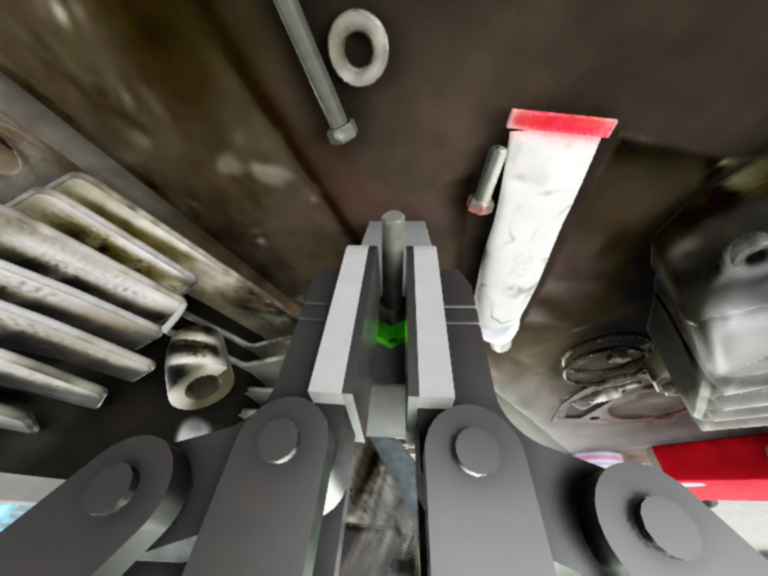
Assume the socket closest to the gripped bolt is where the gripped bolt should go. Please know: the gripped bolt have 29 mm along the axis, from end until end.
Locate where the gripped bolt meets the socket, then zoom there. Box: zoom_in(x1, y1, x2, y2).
zoom_in(280, 160, 500, 380)
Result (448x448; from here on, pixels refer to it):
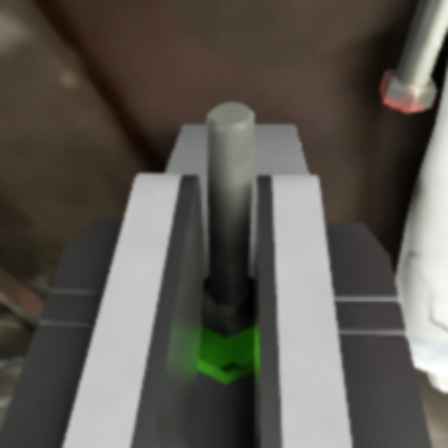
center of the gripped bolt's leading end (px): [228, 314]
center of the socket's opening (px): [228, 330]
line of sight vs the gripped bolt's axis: 42.7°

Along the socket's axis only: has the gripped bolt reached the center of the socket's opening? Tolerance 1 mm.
yes
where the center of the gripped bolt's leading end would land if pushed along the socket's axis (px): [228, 318]

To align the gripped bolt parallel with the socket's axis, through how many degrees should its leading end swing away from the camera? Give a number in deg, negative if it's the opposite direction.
5.2

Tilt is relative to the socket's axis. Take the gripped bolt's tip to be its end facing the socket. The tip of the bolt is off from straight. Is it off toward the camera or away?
toward

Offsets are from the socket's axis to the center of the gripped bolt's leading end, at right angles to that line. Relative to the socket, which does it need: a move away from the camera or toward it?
toward

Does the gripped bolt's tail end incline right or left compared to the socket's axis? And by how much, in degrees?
right, 1.1°
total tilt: 5.3°
